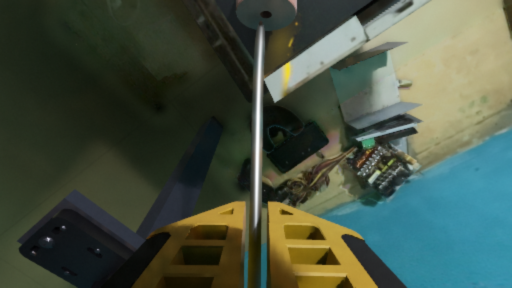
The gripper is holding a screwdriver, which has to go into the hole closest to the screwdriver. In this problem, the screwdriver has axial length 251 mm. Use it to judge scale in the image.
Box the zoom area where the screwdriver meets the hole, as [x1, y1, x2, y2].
[200, 0, 300, 100]
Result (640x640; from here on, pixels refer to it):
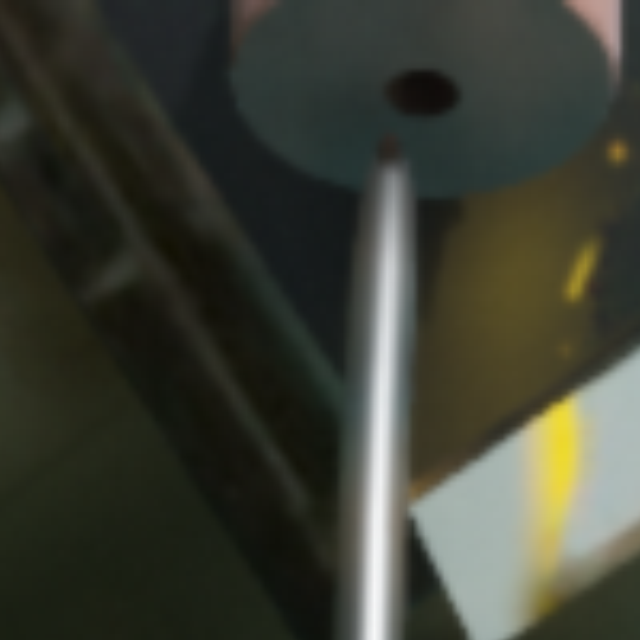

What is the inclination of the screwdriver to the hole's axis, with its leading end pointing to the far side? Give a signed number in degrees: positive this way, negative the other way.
12
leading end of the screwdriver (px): (389, 139)
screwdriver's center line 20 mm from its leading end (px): (384, 356)
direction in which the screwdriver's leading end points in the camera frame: [0.03, -0.96, 0.28]
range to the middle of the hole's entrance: 13.4 cm
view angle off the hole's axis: 57°
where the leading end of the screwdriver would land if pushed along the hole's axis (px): (391, 105)
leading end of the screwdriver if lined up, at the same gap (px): (420, 128)
